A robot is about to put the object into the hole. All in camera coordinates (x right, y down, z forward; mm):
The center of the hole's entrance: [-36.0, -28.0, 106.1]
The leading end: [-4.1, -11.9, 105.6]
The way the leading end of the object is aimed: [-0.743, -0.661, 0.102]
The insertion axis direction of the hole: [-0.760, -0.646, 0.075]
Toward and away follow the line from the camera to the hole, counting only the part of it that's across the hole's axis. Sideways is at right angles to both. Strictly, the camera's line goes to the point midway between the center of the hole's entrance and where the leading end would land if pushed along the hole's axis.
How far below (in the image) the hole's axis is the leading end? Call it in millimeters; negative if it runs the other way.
-8
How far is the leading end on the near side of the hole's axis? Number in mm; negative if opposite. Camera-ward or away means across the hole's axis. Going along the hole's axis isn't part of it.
-2
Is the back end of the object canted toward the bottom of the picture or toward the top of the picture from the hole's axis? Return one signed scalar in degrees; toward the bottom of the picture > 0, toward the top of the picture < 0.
1
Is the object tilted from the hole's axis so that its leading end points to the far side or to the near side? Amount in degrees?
2 degrees to the far side
